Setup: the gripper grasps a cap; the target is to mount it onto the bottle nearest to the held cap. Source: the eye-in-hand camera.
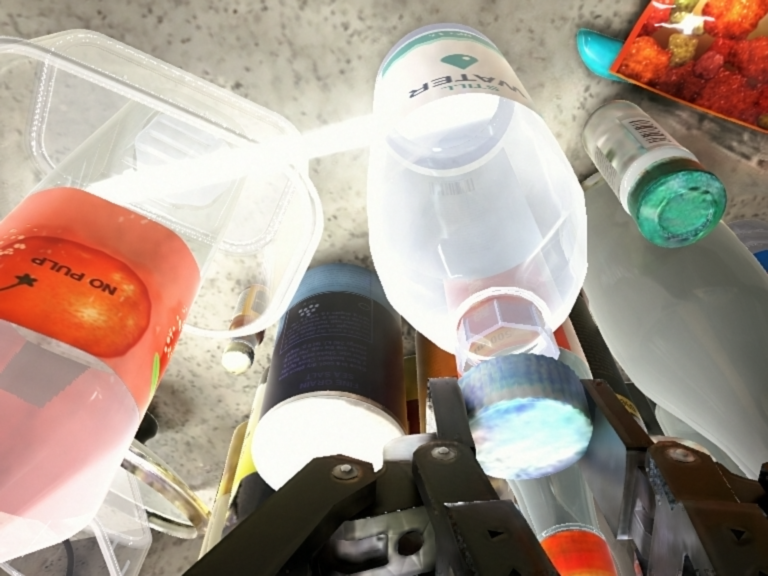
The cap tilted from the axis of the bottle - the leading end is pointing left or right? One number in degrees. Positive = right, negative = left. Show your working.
Leading end at (515, 396)
10 mm back along its center line: (521, 428)
If it were straight, that would be at (522, 425)
The difference has a component of 2.0 px left
At about 4.19 px/mm, that's 2.0 / 4.19 = 0.5 mm
Its back end leans asin(0.5 / 10) = 3° that way, so its leading end points right
Final answer: 3
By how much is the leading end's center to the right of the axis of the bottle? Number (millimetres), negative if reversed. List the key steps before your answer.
Leading end at (515, 396), bottle at (508, 361)
Gap along the axis ≈ 13.8 mm
Pushed straight on, it lands at (507, 361)
Its miss has a component of 1.2 px left
Scale that way ≈ 3.72 px/mm
Offset = 1.2 / 3.72 = 0.3 mm
Final answer: -0.3
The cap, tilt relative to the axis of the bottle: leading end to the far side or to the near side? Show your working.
If it were straight, the cap would be seen about 44° from end-on
It's seen about 51° from end-on
Its back end leans 51 - 44 = 7° to the far side, so its leading end points to the near side
Final answer: Near side
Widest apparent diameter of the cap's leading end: 132 px
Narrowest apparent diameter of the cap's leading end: 83 px
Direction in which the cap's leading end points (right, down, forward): [0.01, -0.65, 0.76]
